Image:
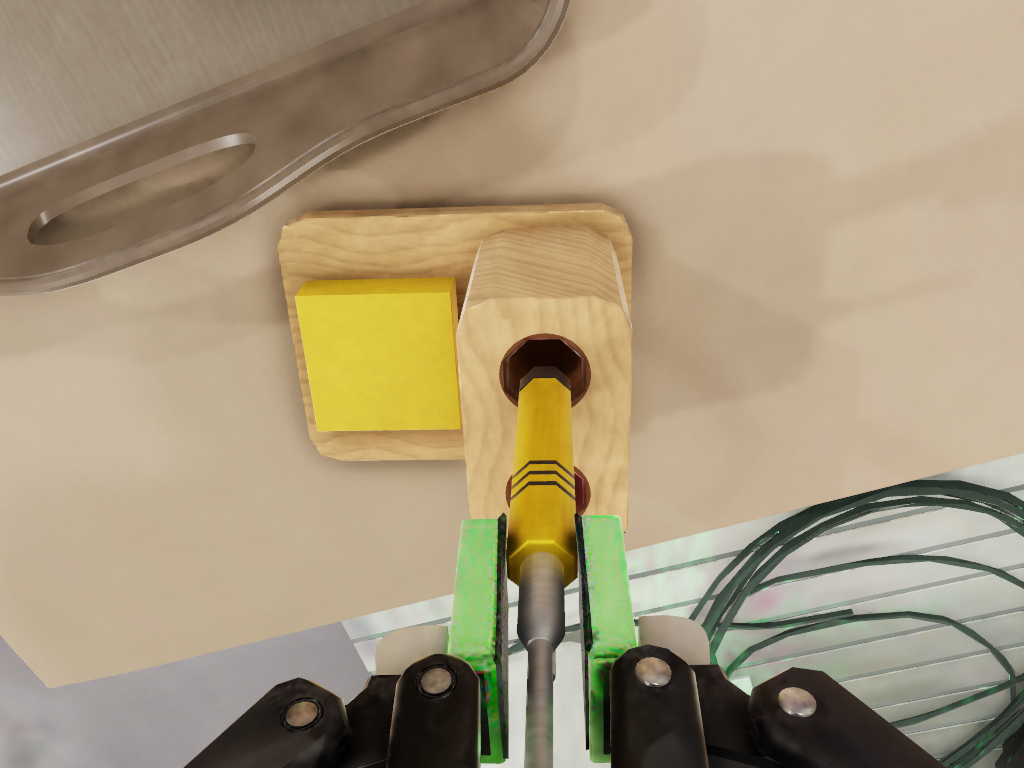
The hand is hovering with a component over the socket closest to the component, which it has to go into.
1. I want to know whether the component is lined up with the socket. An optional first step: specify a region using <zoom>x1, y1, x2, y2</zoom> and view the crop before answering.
<zoom>460, 270, 700, 510</zoom>
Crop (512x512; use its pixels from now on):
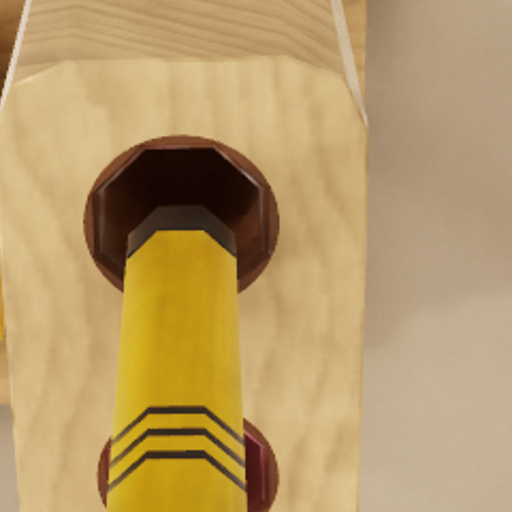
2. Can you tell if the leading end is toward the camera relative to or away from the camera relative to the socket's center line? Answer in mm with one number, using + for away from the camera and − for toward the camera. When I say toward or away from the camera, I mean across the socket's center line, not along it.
+1.5
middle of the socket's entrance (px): (181, 224)
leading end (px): (182, 250)
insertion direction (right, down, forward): [0.04, -0.45, 0.89]
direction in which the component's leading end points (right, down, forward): [0.04, -0.44, 0.90]
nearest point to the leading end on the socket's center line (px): (180, 239)
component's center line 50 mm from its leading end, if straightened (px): (178, 483)
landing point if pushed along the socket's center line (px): (182, 235)
